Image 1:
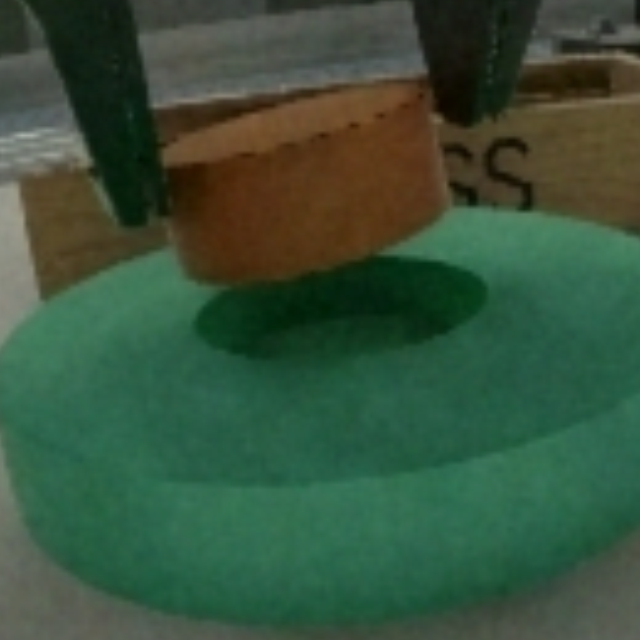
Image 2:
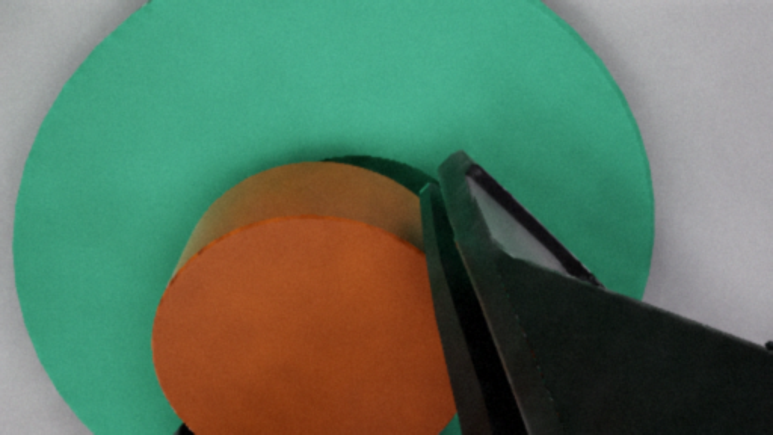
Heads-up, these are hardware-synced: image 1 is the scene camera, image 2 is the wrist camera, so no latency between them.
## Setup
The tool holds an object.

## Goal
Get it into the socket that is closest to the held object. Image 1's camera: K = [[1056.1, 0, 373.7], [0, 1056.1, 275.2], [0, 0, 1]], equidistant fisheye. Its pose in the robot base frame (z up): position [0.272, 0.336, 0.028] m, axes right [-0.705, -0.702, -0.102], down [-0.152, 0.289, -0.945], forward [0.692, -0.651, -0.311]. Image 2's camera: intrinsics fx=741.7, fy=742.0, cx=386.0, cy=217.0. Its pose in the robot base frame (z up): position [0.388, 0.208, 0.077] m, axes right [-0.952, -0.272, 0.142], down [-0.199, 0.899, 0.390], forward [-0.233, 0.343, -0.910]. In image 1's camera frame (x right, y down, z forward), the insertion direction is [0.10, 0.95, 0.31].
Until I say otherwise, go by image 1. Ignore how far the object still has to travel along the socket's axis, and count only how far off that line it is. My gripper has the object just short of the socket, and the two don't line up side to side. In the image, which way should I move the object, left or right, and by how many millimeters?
Right, 2.2 mm
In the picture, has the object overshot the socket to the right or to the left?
It has overshot to the left.
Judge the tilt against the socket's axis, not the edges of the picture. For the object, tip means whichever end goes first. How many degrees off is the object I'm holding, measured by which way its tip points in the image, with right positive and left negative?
8°
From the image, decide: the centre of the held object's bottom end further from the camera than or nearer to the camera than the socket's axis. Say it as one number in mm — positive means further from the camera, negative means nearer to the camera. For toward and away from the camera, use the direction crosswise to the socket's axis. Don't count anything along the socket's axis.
5.3
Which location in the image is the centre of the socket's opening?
[340, 302]
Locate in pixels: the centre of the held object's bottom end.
[314, 233]
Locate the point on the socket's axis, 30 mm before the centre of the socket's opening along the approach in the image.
[312, 65]
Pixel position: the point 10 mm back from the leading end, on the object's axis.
[295, 159]
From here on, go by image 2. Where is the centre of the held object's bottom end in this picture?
[322, 290]
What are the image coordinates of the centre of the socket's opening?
[353, 281]
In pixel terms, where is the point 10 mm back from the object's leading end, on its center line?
[317, 335]
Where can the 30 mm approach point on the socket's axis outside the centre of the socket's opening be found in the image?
[382, 415]
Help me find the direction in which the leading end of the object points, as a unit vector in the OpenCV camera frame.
[-0.02, -0.44, 0.90]
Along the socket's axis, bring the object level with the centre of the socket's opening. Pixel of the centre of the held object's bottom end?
[319, 263]
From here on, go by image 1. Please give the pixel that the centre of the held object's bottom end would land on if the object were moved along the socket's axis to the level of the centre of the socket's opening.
[321, 290]
